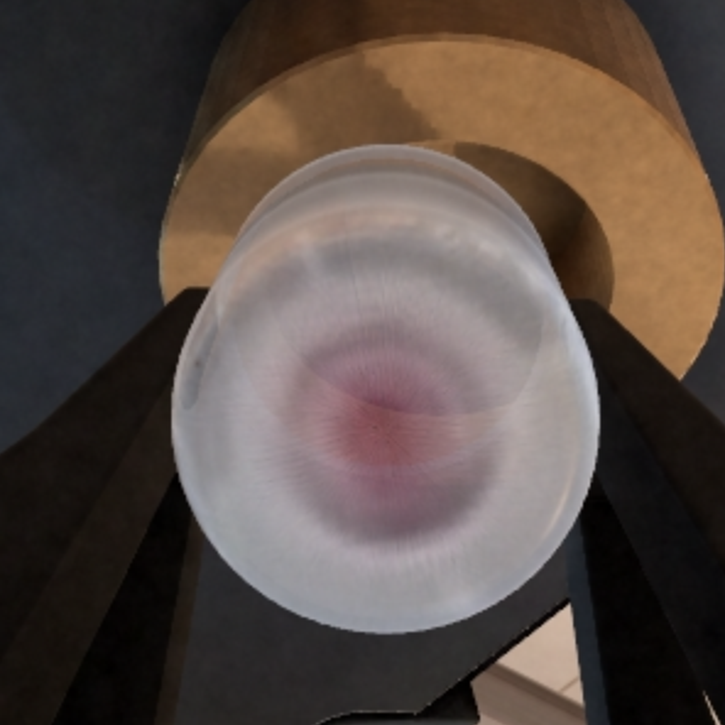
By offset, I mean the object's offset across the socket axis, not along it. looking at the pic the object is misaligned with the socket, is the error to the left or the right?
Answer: to the left
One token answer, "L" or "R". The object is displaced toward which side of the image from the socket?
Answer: L
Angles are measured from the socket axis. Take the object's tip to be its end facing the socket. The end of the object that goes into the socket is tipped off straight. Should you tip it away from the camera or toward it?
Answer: toward
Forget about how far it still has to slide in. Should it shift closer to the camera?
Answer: No
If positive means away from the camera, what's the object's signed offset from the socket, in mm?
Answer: -5 mm
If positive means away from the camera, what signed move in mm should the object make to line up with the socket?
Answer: +5 mm
